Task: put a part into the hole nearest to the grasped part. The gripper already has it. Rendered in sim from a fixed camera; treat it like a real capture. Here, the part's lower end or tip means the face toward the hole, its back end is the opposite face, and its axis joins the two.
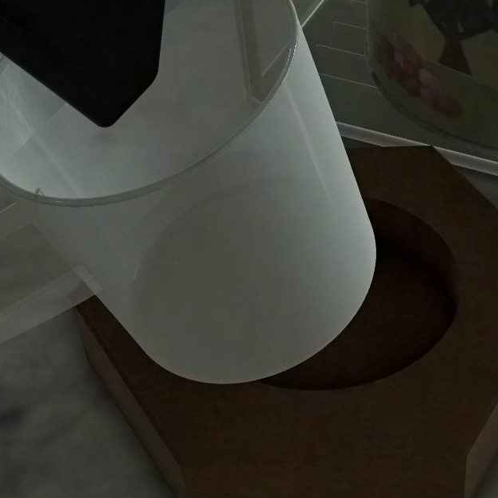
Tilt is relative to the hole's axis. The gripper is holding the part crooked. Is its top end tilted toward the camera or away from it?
toward
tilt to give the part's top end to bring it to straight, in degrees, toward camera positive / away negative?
-6.1°
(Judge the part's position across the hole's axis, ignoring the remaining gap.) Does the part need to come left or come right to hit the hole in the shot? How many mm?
Right, 12 mm
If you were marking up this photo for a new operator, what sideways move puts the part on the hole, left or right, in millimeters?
Right, 12 mm
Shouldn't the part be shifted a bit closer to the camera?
No
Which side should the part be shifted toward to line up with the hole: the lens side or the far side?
the far side
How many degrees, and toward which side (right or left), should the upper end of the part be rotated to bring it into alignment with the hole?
14.3° to the right
